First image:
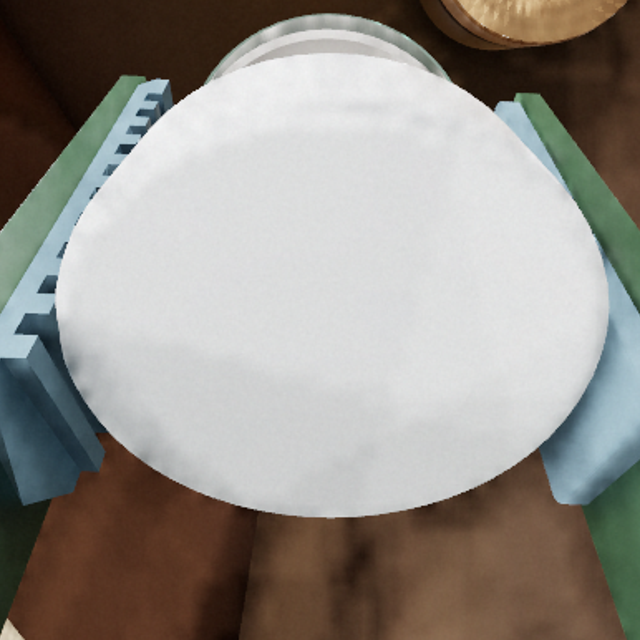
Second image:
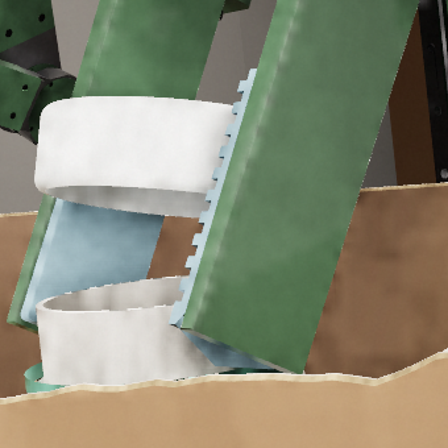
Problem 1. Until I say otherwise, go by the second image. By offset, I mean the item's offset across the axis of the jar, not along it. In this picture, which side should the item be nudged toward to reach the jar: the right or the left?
It should be nudged toward the left.
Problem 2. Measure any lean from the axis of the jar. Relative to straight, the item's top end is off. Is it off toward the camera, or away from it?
away
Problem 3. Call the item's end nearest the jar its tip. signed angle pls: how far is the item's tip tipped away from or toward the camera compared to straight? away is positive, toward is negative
-10.3°
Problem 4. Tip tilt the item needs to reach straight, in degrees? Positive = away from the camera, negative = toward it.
+10.3°
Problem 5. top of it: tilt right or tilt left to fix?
left
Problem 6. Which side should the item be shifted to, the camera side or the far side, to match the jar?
The camera side, 4.2 mm.
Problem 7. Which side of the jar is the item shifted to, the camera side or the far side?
The far side, 4.2 mm.
